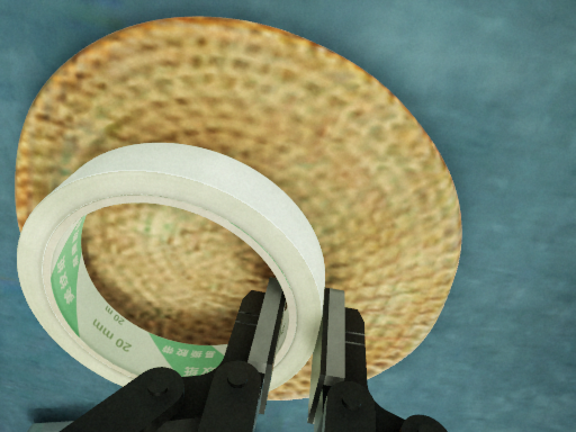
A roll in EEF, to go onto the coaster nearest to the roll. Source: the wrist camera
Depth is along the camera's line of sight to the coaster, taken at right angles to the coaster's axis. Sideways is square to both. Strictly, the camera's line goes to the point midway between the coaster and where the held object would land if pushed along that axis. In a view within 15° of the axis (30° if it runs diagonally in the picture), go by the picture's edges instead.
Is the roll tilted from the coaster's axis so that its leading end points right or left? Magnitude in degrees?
1 deg left
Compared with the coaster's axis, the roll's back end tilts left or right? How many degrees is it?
1 deg right
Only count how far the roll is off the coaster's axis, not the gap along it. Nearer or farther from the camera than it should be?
farther
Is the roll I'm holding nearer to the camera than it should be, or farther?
It's farther than it should be.
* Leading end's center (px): [186, 269]
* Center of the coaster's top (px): [225, 260]
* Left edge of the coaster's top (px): [7, 163]
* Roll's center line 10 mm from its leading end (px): [177, 287]
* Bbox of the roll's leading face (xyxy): [50, 142, 325, 362]
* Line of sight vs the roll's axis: 43 deg
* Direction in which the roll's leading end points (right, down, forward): [0.12, -0.52, 0.84]
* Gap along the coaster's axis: 4.3 mm
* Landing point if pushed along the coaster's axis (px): [190, 261]
